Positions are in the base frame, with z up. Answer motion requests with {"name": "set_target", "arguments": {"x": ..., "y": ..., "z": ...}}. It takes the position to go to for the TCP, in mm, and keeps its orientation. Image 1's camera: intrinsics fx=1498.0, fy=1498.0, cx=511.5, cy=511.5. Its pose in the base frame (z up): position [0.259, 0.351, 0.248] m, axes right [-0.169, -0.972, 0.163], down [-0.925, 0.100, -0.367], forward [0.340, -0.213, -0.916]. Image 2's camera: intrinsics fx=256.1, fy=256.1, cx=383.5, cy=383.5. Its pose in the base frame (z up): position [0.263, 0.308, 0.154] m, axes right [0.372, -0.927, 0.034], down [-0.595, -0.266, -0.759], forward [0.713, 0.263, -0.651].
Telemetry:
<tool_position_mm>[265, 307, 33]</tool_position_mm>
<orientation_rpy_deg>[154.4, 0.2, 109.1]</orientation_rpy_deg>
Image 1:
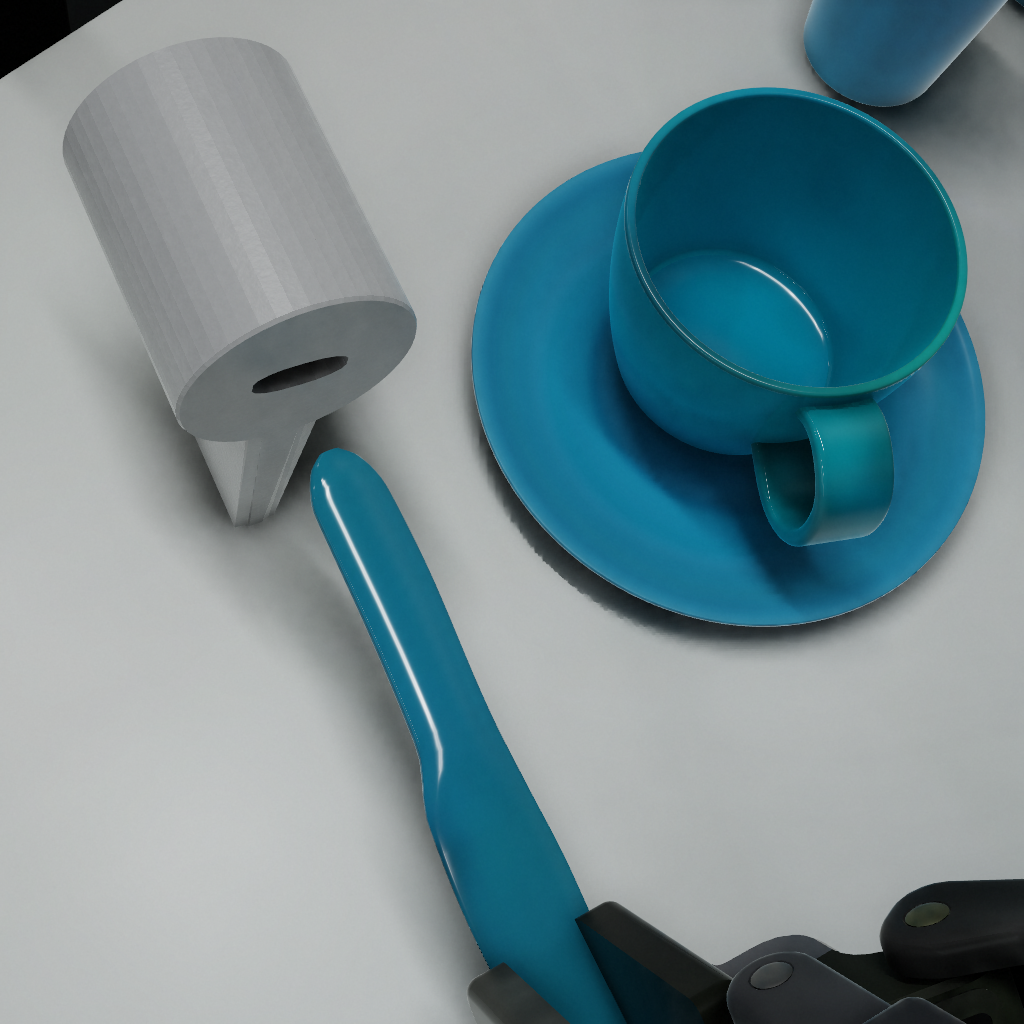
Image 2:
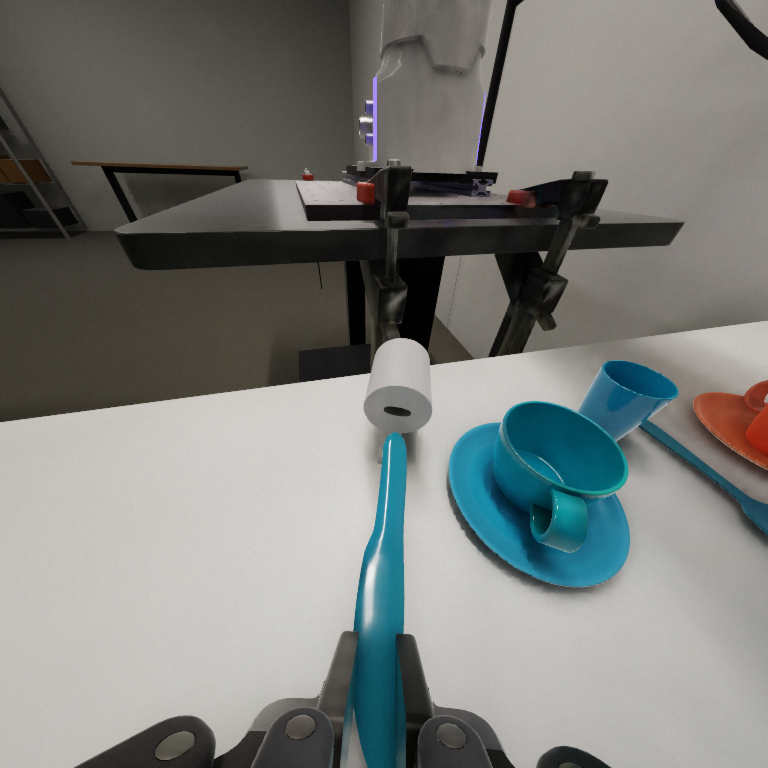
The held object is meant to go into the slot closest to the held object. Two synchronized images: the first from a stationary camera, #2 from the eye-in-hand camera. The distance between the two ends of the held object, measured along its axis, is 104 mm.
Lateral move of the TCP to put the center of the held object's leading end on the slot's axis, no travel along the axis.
{"name": "set_target", "arguments": {"x": 265, "y": 307, "z": 38}}
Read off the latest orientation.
[154.4, 0.2, 109.1]
